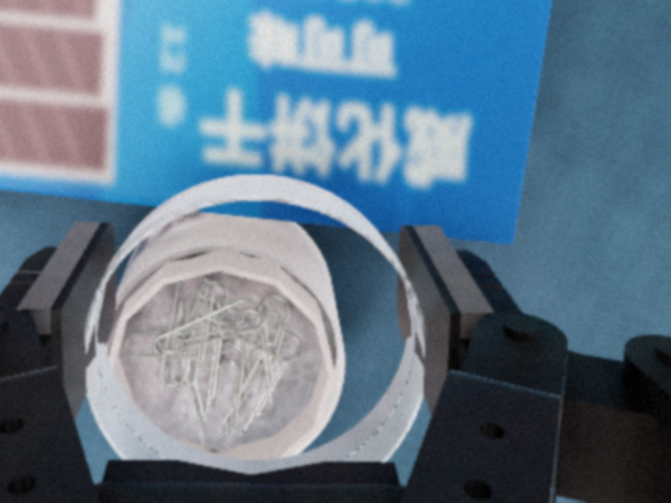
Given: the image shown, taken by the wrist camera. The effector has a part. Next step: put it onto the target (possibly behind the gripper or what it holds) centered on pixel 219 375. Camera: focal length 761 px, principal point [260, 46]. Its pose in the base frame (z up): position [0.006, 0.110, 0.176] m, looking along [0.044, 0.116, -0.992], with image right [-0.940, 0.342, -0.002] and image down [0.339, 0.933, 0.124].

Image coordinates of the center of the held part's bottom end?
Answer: [255, 321]

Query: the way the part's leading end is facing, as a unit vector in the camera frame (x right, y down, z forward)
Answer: [0.00, -0.16, 0.99]

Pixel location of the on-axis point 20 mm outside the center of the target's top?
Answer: [214, 432]

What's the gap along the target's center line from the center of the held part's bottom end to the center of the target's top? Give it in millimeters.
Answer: 23.7 mm

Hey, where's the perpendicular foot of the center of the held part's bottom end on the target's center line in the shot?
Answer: [213, 444]

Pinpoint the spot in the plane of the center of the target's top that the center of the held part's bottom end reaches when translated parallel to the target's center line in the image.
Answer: [256, 268]

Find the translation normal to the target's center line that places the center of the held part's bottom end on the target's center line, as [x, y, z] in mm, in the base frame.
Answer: [16.0, 20.4, 0.0]

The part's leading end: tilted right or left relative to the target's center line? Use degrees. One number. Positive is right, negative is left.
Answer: 0

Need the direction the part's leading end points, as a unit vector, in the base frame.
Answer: [-0.01, -0.03, -1.00]

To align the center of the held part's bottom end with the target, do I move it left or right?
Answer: Left

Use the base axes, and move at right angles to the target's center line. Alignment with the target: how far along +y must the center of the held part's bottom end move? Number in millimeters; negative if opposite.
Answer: 20.4

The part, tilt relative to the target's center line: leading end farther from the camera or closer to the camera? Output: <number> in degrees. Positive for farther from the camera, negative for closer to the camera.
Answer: -2

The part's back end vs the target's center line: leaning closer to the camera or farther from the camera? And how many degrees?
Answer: Farther, 2°

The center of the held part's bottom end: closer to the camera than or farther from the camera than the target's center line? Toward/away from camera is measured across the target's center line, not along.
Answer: Closer

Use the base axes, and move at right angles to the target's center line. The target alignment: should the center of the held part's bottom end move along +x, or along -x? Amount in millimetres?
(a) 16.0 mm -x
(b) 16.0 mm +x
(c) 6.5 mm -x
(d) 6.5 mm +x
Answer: b

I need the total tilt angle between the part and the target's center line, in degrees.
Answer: 2°

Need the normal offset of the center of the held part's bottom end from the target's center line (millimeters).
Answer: 25.9 mm
